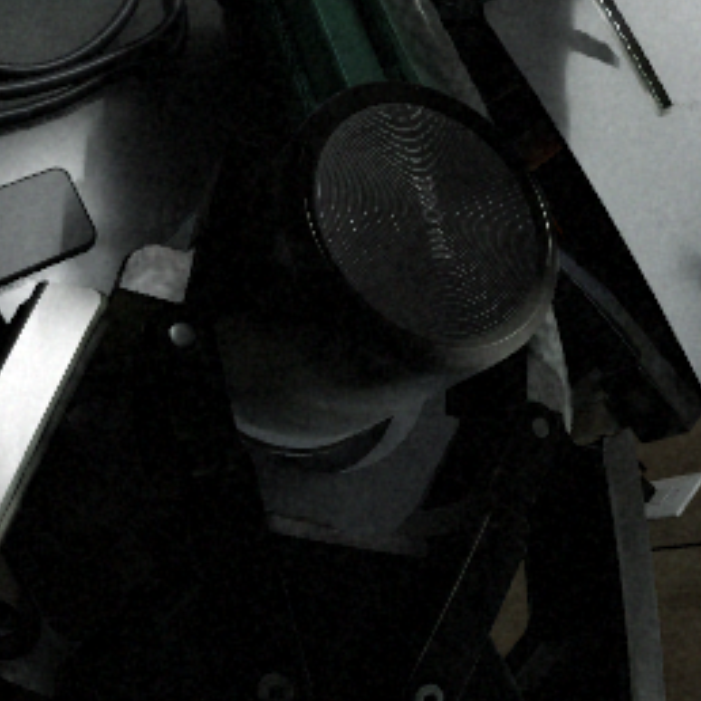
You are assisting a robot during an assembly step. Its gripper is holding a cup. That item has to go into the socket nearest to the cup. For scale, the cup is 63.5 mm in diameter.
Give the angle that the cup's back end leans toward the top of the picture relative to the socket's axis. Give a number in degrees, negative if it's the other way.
2
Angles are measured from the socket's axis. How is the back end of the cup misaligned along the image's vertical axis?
Tilted up
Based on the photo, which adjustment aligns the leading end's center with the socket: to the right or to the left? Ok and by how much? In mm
Right, 15 mm
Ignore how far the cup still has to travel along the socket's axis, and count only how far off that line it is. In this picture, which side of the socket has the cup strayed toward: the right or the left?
It has strayed toward the left.
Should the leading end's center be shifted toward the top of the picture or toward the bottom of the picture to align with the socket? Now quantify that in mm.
Down, 1 mm
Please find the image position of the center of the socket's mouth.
(325, 353)
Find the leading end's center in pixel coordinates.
(291, 331)
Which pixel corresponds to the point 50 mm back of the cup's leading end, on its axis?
(384, 255)
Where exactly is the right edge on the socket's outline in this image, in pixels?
(428, 364)
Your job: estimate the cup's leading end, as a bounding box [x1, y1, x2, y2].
[168, 218, 401, 455]
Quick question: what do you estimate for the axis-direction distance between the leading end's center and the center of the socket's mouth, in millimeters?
14 mm
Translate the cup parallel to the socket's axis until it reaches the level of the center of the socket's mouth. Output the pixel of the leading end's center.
(273, 344)
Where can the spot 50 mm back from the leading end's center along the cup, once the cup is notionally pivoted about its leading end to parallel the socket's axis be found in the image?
(383, 263)
